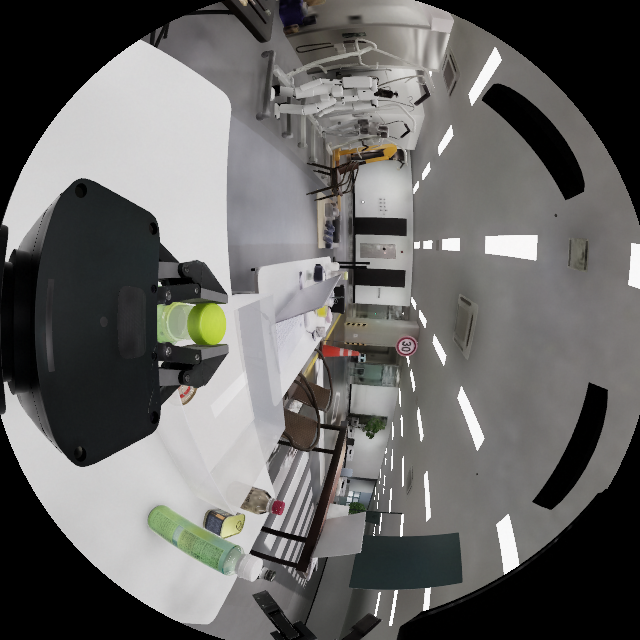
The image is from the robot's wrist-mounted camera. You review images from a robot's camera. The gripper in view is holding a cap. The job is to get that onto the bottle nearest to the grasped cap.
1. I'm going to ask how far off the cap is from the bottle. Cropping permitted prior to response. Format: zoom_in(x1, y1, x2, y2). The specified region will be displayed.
zoom_in(140, 280, 240, 380)
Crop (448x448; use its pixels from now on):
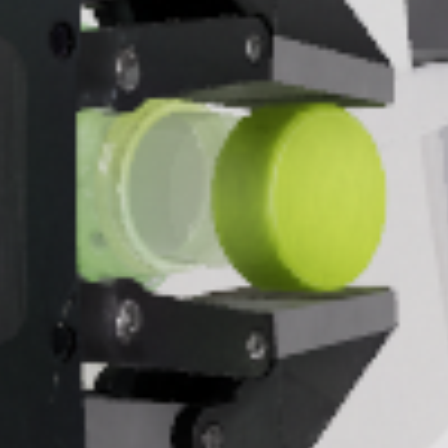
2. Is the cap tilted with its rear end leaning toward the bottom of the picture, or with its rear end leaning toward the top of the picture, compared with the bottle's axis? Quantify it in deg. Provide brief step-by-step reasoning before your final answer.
Leading end at [278, 198]
10 mm back along its center line: [322, 197]
If it were straight, that would be at [324, 202]
The difference has a component of 4.5 px toward the top of the picture
At about 6.46 px/mm, that's 4.5 / 6.46 = 0.7 mm
Its rear end leans asin(0.7 / 10) = 4° that way, so its leading end points toward the bottom of the picture
Final answer: Up, 4°
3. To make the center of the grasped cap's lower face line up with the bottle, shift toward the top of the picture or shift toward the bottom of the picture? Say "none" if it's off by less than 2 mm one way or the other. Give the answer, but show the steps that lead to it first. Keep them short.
Leading end at [278, 198], bottle at [223, 190]
Gap along the axis ≈ 11.2 mm
Pushed straight on, it lands at [231, 193]
Its miss has a component of 2.4 px toward the bottom of the picture
Scale that way ≈ 6.06 px/mm
Offset = 2.4 / 6.06 = 0.4 mm
Final answer: none
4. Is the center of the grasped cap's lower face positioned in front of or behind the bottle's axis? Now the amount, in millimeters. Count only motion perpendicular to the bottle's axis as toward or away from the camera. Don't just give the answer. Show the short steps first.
Leading end at [278, 198], bottle at [223, 190]
Gap along the axis ≈ 11.2 mm
Pushed straight on, it lands at [231, 193]
Its miss has a component of 7.7 px away from the viewer
Scale that way ≈ 4.08 px/mm
Offset = 7.7 / 4.08 = 1.9 mm
Final answer: Behind, 1.9 mm
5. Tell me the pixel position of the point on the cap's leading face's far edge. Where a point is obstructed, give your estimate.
[338, 203]
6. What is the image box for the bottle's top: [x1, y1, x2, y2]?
[168, 112, 274, 268]
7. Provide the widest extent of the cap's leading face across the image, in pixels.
188 px
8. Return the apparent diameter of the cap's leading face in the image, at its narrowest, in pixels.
127 px
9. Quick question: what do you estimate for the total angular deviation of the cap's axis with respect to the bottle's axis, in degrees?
5°
